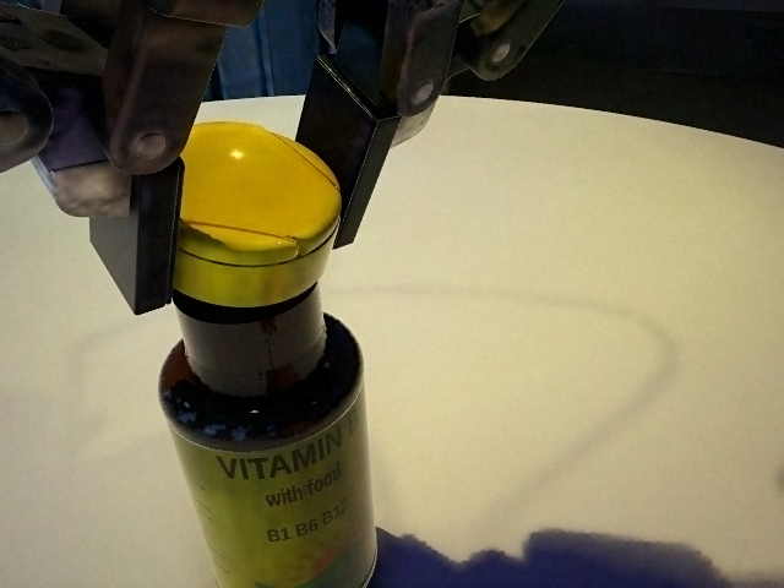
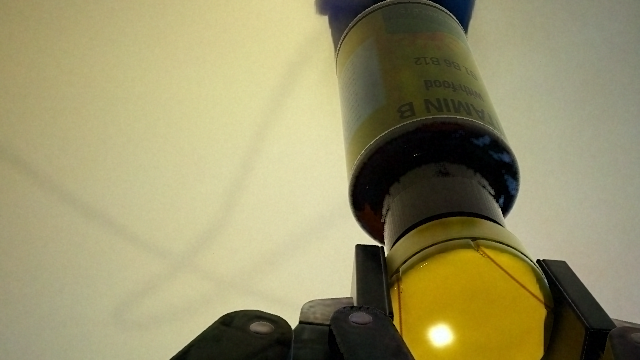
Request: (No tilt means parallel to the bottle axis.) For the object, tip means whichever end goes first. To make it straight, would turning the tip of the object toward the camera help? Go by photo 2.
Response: Yes
